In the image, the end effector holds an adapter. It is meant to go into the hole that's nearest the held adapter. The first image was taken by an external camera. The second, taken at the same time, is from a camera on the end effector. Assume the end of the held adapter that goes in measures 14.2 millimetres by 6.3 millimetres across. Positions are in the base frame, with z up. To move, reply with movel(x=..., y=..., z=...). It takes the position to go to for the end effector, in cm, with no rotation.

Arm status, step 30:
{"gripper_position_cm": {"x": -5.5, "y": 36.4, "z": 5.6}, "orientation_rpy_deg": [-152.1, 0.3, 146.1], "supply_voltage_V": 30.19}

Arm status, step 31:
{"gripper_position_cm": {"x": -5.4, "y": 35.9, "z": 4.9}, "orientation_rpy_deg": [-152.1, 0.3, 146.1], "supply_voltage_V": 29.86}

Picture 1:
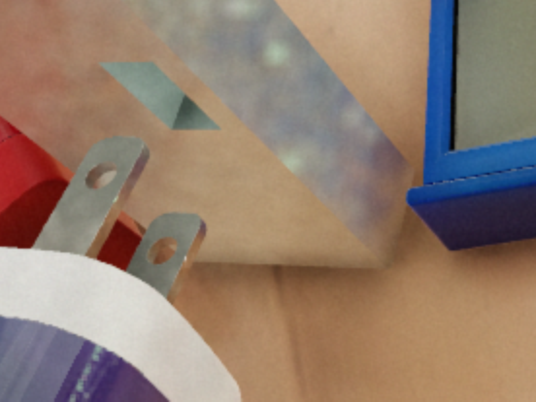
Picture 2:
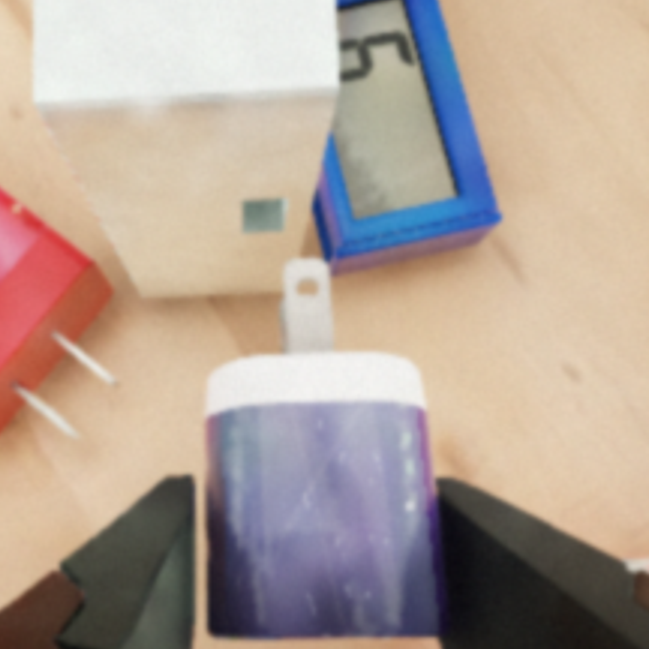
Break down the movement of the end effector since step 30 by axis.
{"x": 0.1, "y": -0.5, "z": -0.7}
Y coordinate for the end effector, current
35.9 cm
